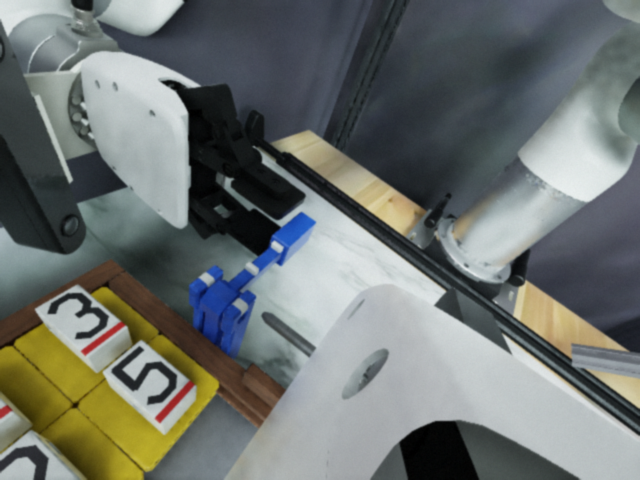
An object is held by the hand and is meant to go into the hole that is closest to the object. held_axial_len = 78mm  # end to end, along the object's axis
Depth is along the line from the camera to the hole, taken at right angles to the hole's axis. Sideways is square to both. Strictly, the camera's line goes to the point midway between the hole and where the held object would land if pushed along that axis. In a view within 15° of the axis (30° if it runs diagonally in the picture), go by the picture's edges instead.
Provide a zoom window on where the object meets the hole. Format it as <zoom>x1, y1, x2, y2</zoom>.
<zoom>220, 260, 320, 360</zoom>
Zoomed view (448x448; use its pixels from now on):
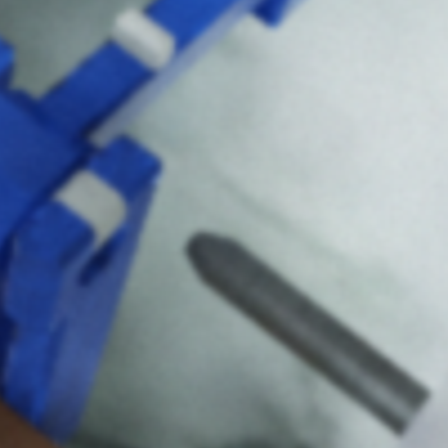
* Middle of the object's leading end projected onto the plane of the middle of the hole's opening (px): [139, 198]
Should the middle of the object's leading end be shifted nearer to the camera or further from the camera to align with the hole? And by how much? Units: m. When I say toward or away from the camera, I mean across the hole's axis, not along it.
Hard to tell from this view: somewhere between 0.002 m nearer and 0.009 m further. I'd look again from closer, or from another side.
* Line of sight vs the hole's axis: 78 degrees
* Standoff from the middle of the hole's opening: 0.008 m
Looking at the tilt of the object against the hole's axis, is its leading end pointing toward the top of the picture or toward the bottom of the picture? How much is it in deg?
0 degrees
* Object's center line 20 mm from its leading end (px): [326, 345]
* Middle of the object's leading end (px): [191, 239]
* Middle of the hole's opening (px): [101, 256]
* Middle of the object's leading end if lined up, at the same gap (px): [152, 297]
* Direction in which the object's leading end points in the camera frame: [-0.81, -0.57, 0.16]
